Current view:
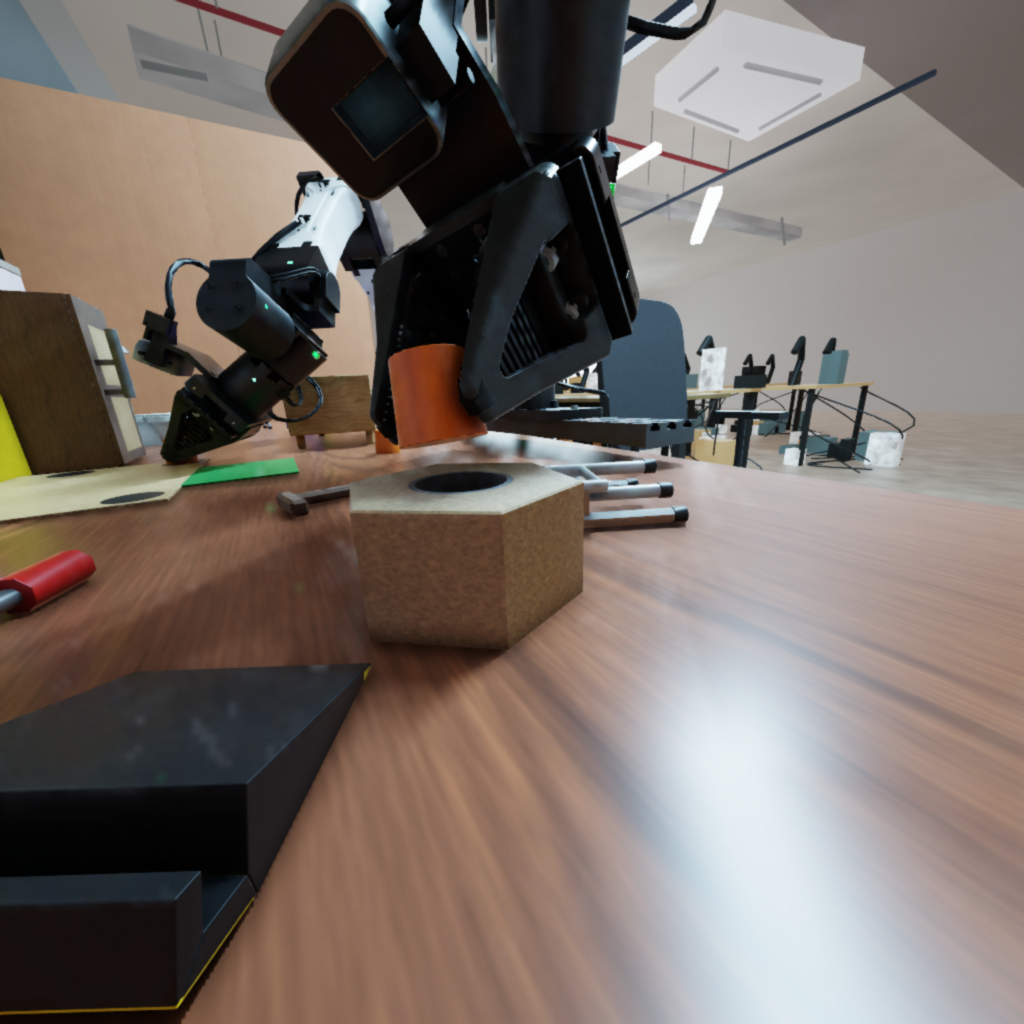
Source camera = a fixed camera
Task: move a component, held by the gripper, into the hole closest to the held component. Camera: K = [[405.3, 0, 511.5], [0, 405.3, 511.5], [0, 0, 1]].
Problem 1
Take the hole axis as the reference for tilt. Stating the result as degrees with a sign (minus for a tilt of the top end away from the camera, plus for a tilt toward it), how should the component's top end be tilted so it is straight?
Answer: +9°
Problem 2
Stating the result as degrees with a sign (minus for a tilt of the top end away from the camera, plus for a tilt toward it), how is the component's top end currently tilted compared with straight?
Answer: -9°
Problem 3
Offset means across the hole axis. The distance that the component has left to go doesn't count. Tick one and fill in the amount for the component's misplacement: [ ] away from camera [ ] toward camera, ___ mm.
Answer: Away from camera, 3.7 mm
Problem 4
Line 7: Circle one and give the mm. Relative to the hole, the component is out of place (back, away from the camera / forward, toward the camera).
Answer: Back, away from the camera, 3.7 mm
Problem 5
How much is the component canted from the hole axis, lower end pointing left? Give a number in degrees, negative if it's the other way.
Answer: -7
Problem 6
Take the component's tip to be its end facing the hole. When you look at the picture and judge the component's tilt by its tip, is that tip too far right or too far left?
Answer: The tip is too far right.
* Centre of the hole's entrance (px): (461, 481)
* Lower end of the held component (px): (444, 441)
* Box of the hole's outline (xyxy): [414, 472, 506, 492]
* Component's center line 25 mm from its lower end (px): (428, 365)
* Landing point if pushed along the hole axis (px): (447, 479)
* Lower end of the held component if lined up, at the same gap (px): (458, 442)
